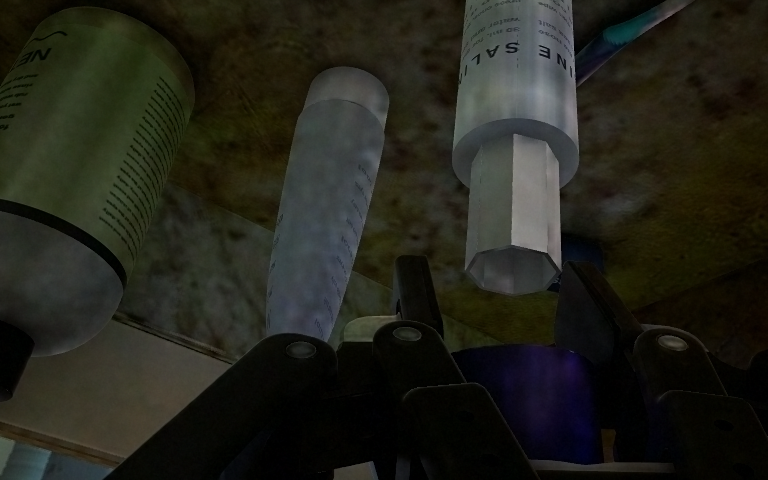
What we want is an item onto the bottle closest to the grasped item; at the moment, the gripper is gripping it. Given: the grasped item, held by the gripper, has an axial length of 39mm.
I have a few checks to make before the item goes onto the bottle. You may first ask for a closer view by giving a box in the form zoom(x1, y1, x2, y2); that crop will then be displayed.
zoom(360, 100, 720, 460)
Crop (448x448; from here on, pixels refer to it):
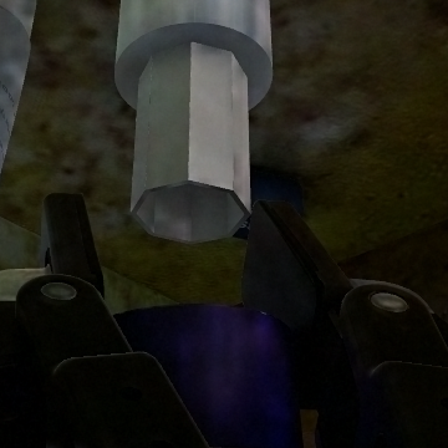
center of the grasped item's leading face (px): [183, 338]
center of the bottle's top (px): [190, 213]
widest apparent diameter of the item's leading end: 212 px
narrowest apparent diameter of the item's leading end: 64 px
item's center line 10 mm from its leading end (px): [187, 397]
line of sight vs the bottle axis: 57°
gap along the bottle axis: 32.9 mm
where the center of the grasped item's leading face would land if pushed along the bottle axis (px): [187, 179]
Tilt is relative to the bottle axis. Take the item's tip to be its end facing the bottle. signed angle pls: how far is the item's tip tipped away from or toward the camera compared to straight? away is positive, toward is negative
-7°
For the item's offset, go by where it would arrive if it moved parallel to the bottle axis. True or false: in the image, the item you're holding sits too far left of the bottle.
True
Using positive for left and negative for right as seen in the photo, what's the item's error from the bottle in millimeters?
+0.7 mm
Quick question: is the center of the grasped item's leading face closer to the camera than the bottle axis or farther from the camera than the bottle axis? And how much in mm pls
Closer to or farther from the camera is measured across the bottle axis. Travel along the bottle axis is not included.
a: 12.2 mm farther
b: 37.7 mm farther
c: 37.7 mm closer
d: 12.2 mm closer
d
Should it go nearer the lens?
No
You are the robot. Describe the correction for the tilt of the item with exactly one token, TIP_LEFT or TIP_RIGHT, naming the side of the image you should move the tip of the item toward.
TIP_RIGHT
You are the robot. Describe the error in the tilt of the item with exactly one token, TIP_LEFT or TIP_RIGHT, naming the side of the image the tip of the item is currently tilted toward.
TIP_LEFT
